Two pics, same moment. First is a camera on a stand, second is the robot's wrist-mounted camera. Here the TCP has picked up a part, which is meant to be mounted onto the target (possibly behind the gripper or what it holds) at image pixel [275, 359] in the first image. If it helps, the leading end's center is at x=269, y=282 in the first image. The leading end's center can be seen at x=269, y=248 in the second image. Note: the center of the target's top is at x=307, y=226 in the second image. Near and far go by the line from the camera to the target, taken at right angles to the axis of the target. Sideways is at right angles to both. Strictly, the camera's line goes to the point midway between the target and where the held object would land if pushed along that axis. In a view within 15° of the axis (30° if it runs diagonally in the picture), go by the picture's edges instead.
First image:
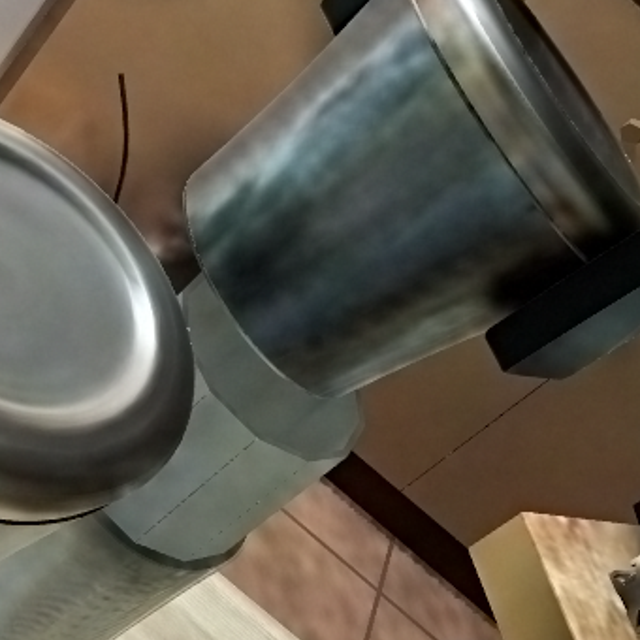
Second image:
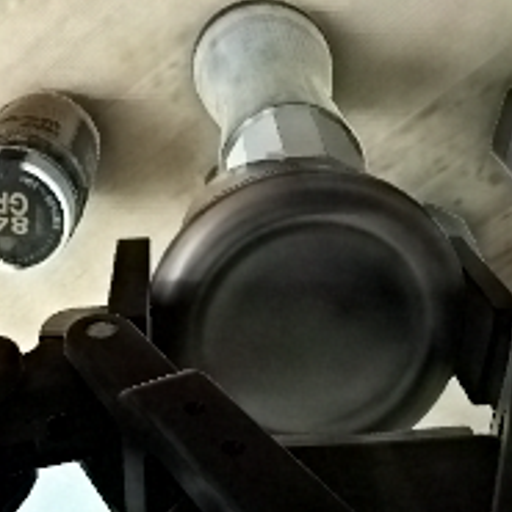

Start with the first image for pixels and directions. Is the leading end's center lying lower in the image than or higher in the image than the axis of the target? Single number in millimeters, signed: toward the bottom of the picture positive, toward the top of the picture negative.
-11.0

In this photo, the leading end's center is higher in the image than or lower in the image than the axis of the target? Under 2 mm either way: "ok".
Higher

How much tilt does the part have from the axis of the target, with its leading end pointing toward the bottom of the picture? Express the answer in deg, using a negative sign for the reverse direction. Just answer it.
-9.2

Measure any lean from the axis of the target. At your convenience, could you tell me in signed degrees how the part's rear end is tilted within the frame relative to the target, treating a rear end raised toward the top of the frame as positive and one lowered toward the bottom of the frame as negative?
-9.2°

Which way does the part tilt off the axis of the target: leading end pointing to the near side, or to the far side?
Near side

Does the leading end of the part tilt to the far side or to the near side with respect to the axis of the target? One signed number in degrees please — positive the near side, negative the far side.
9.5
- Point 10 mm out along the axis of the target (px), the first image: x=310, y=328
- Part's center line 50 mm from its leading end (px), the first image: x=505, y=126
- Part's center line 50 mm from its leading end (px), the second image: x=304, y=317
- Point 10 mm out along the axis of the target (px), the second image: x=312, y=244
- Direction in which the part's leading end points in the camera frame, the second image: [-0.01, -0.32, 0.95]
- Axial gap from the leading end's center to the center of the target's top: 8.2 mm
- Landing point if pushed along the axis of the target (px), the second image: x=266, y=234
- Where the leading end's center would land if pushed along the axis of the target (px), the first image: x=242, y=308
